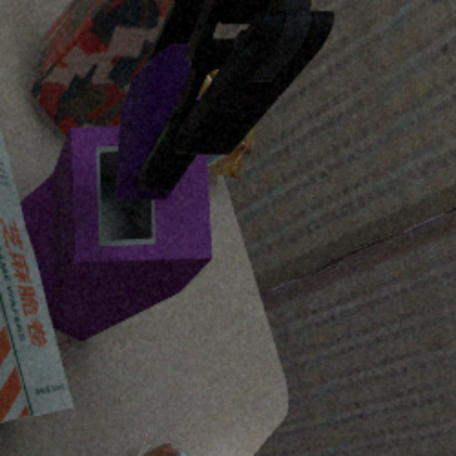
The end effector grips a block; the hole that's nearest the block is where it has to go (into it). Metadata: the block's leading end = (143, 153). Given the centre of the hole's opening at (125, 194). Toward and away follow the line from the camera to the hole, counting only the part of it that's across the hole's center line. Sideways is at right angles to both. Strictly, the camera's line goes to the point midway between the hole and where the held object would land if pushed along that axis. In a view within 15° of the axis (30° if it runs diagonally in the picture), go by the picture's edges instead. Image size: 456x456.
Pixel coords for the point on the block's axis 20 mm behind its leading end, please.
(159, 122)
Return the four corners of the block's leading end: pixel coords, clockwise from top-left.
(120, 107), (172, 107), (167, 201), (114, 200)
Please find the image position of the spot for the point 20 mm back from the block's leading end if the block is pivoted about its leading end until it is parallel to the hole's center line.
(161, 122)
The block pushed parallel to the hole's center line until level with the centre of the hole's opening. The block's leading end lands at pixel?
(118, 197)
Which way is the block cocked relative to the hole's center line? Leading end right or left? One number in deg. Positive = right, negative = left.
2
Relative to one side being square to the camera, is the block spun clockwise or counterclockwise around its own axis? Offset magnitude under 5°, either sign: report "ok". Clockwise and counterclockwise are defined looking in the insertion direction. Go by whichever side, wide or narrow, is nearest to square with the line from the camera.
counterclockwise
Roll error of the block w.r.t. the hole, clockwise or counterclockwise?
clockwise
